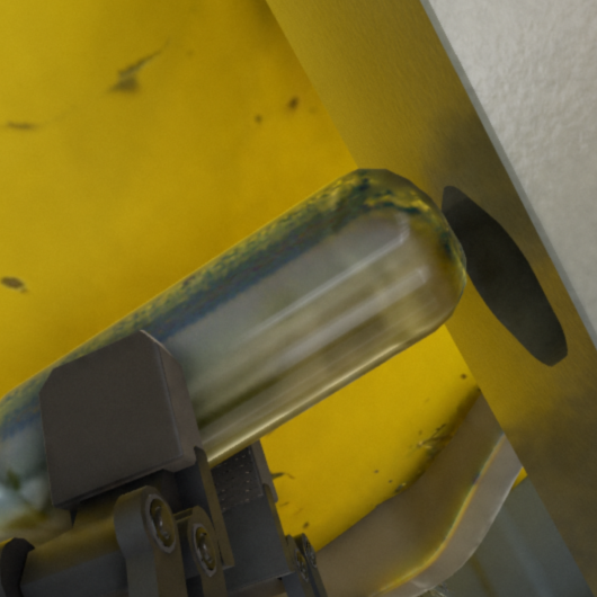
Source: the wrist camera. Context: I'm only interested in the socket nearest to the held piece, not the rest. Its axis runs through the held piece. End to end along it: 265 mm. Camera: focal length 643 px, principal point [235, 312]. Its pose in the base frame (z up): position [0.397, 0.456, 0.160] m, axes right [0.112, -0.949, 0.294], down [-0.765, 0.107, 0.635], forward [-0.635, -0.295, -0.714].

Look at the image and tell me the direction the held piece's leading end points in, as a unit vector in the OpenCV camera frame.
[0.84, -0.54, -0.09]
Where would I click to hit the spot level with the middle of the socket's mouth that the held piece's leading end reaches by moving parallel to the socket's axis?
[446, 218]
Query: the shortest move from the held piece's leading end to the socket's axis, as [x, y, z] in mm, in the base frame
[-1.8, -1.2, 12.8]
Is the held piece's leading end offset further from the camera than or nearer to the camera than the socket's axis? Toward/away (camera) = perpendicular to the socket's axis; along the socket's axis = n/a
Further
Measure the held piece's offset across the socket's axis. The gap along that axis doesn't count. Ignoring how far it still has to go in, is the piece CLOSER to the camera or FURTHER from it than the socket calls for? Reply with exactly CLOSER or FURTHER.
FURTHER
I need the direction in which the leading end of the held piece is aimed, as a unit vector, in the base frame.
[0.56, -0.83, -0.03]
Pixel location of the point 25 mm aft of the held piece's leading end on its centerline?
[298, 311]
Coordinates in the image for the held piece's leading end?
[437, 223]
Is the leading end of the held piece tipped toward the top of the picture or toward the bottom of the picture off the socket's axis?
Up
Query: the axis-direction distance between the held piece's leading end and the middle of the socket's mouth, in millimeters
2 mm
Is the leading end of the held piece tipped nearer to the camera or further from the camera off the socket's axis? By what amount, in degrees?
0°
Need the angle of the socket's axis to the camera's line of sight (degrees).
75°
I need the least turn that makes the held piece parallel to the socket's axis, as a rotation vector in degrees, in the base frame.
[-1, -1, -1]
